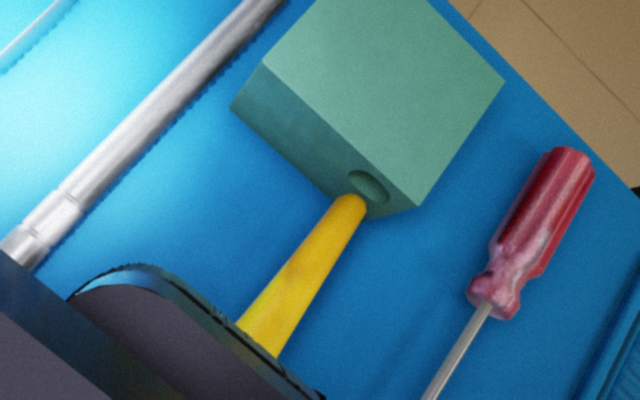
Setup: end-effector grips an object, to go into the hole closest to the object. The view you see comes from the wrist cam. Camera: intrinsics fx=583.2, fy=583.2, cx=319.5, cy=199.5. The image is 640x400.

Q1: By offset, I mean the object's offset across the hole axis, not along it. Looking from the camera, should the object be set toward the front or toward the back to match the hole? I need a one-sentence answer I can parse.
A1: It should be set toward the front.

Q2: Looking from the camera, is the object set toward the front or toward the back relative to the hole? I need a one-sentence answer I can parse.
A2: It is set toward the back.
